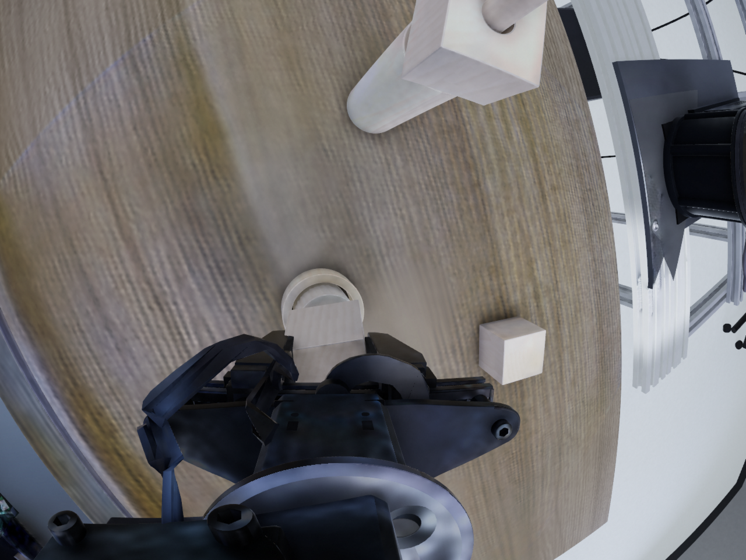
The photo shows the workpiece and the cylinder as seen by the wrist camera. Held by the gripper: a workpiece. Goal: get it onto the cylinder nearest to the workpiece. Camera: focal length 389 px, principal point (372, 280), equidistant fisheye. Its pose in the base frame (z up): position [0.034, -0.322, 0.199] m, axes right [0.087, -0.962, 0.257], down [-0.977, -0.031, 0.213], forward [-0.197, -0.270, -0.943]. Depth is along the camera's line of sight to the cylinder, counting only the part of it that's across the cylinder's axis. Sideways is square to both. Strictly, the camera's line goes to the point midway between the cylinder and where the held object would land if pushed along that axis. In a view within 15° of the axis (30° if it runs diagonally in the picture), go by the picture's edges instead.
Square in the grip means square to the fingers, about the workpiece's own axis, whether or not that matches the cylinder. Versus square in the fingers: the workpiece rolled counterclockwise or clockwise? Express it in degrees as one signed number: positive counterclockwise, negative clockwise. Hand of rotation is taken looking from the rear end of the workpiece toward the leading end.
10
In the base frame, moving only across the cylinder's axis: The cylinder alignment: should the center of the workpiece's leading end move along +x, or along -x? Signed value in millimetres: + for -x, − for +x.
0.2
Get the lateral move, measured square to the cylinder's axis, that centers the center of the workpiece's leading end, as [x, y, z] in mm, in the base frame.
[-0.2, -1.5, 0.0]
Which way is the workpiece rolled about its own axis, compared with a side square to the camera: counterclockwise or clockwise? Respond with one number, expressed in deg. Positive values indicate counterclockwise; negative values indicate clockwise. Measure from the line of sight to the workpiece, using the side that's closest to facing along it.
11
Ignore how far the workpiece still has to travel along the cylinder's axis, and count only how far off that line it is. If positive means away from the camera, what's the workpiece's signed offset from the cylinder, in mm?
-0.8 mm
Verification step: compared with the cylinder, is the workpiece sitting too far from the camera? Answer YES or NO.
NO
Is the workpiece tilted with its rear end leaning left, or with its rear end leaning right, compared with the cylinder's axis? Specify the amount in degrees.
13° left
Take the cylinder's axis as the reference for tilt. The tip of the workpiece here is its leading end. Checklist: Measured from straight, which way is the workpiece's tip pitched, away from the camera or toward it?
The tip is pitched 8° toward the camera.
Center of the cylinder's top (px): (328, 324)
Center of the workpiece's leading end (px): (329, 334)
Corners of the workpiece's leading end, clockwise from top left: (288, 309), (358, 298), (368, 356), (304, 365)
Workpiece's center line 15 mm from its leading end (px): (329, 354)
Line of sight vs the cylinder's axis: 21°
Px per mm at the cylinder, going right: 2.2
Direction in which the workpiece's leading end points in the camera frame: [-0.10, -0.42, 0.90]
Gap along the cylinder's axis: 12.9 mm
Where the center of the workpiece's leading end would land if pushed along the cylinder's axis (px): (325, 324)
